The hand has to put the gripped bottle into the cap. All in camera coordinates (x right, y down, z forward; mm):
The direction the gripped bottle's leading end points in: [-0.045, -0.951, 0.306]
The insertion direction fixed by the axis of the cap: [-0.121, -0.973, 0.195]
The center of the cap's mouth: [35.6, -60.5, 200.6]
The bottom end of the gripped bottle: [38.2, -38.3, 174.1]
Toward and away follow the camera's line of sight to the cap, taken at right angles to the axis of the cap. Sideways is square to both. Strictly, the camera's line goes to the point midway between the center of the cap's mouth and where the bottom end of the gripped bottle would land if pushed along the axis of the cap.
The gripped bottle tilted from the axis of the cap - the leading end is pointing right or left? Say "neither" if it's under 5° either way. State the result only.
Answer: neither

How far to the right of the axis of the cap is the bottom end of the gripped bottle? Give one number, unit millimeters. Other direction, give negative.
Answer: +5

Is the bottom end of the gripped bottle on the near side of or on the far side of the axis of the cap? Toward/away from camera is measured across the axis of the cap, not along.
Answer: Near side

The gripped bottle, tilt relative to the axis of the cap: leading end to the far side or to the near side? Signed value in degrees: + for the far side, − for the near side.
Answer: +7
